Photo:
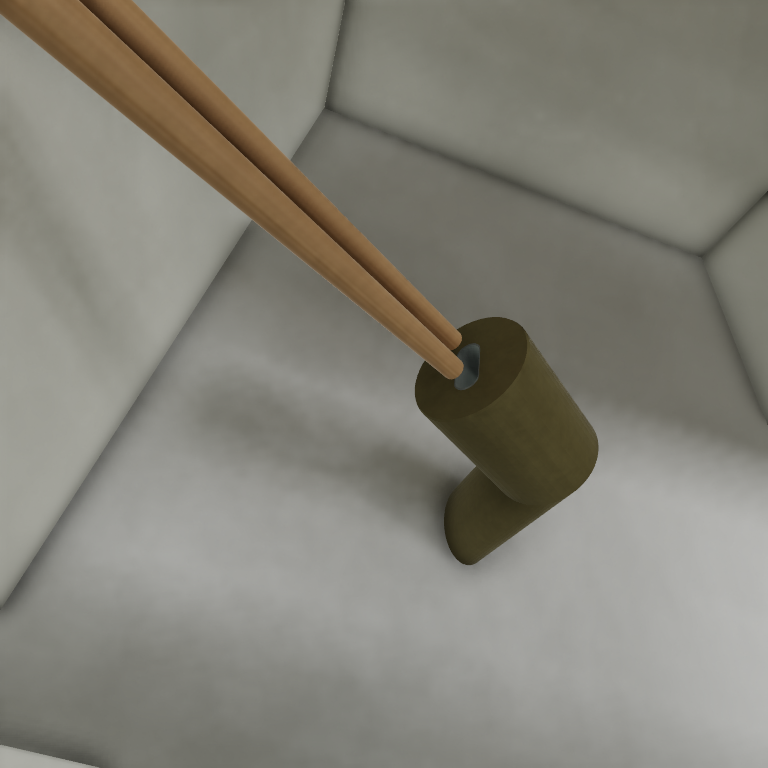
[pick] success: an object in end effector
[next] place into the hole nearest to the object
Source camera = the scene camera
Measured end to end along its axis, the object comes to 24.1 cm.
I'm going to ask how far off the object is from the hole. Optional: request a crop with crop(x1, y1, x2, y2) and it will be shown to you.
crop(270, 160, 550, 440)
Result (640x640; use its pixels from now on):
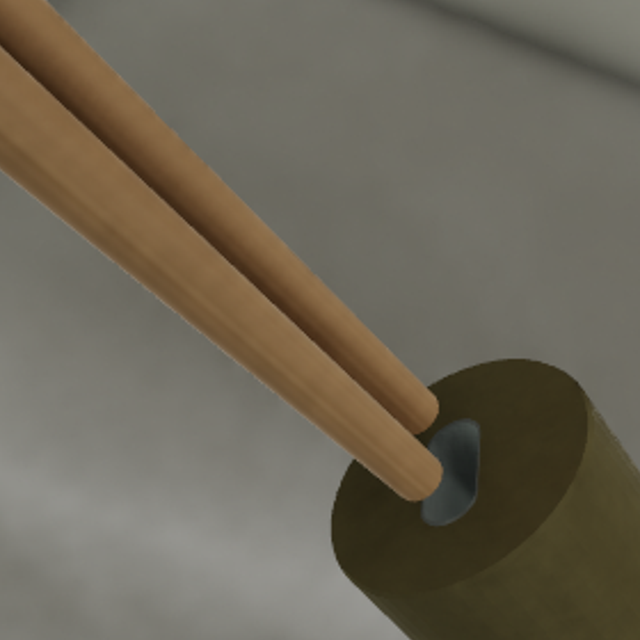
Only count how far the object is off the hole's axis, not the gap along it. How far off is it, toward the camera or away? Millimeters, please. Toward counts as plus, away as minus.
+6 mm
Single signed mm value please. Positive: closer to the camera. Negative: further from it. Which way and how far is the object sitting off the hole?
6
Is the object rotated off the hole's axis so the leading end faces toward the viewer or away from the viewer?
away
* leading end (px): (423, 450)
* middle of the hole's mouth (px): (450, 470)
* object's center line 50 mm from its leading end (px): (41, 101)
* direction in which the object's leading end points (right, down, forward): [0.60, 0.42, 0.68]
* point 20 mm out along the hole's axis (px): (342, 343)
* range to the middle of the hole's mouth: 12.0 cm
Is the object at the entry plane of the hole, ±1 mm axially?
no
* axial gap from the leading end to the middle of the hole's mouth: 9 mm
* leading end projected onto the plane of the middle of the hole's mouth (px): (469, 503)
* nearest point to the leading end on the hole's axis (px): (406, 418)
